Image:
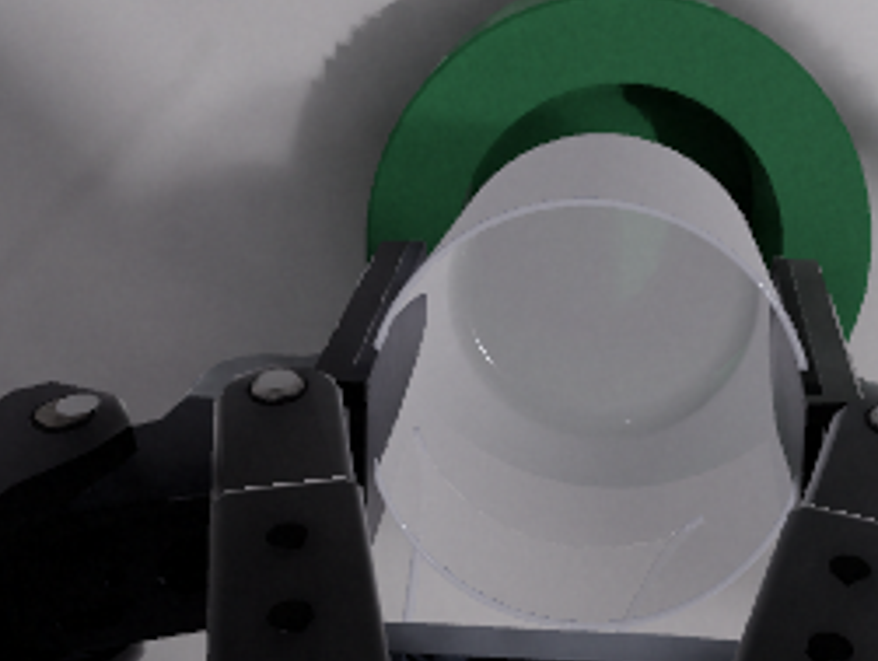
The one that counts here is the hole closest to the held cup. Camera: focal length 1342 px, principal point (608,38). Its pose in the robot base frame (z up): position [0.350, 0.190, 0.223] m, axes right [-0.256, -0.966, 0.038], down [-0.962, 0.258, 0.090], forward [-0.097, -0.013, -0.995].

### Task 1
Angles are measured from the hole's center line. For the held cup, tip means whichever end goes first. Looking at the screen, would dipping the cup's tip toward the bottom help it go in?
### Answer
Yes

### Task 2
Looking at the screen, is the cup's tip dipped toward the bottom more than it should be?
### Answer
No

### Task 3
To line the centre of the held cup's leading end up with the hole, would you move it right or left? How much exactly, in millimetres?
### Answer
Right, 2.6 mm

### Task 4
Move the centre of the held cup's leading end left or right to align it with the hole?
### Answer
Right

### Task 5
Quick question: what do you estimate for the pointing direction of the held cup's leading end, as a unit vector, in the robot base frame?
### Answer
[0.01, -0.08, -1.00]

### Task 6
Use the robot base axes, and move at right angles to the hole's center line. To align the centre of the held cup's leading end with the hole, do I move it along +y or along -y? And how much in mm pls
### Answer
-y, 3.7 mm

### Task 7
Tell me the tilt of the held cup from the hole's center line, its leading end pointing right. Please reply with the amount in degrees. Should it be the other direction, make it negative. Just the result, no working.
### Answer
+4.1

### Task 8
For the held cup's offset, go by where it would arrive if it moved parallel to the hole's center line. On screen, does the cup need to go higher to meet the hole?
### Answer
Yes

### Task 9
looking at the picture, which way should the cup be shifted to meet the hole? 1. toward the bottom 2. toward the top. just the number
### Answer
2

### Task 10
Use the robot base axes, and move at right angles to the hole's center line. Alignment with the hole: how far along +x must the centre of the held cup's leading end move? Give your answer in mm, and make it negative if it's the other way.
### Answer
+3.9

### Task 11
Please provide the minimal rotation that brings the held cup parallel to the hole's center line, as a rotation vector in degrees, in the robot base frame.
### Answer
[4, 1, 0]
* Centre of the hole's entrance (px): (620,244)
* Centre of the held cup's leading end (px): (603,282)
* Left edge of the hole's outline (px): (457,246)
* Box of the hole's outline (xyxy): [457, 82, 782, 403]
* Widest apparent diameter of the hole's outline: 326 px
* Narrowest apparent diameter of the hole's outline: 318 px
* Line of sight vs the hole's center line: 14.2°
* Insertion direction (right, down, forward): [-0.04, -0.09, 1.00]
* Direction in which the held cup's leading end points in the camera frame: [0.03, -0.12, 0.99]
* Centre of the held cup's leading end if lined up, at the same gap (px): (621,249)
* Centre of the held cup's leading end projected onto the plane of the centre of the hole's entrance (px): (602,277)
